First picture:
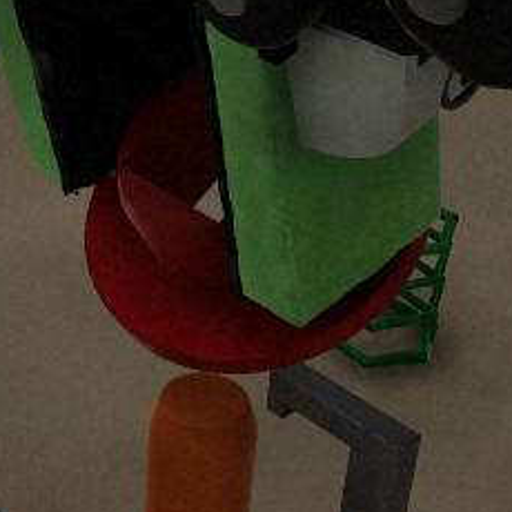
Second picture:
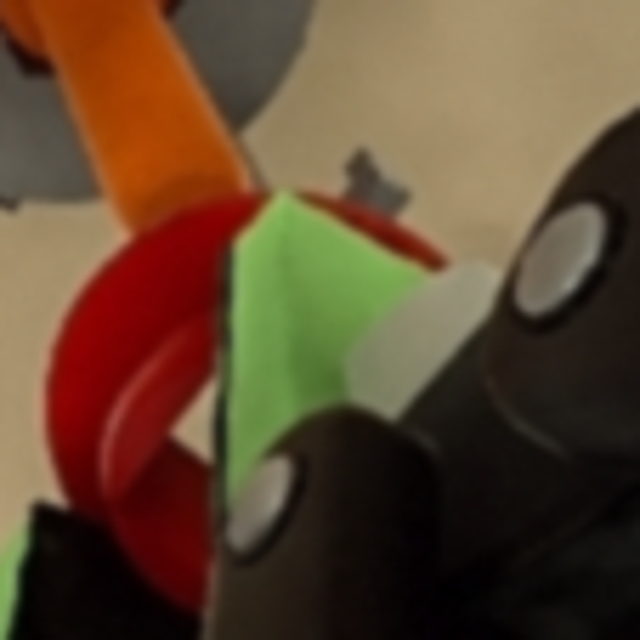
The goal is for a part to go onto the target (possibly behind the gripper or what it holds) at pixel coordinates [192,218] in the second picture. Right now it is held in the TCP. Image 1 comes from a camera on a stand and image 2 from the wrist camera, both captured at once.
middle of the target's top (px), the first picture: [204, 398]
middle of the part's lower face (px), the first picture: [256, 217]
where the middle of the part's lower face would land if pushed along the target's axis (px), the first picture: [239, 396]
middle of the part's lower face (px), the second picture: [286, 419]
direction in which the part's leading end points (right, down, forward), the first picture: [0.42, 0.51, 0.75]
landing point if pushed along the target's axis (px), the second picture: [207, 253]

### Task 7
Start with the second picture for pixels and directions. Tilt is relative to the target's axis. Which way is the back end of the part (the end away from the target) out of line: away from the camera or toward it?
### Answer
Toward it

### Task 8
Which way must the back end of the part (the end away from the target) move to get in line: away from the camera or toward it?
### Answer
Away from the camera
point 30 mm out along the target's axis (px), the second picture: [281, 408]
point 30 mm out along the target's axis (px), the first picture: [218, 194]

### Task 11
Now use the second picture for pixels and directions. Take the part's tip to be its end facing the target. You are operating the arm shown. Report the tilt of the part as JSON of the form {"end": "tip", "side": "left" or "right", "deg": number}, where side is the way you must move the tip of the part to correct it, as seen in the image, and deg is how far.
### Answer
{"end": "tip", "side": "left", "deg": 19}

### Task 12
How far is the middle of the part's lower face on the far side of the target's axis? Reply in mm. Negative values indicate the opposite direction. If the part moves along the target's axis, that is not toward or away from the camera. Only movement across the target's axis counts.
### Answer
4.6

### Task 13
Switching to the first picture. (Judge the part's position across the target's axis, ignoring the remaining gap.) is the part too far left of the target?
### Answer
no

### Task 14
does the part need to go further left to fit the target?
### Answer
yes
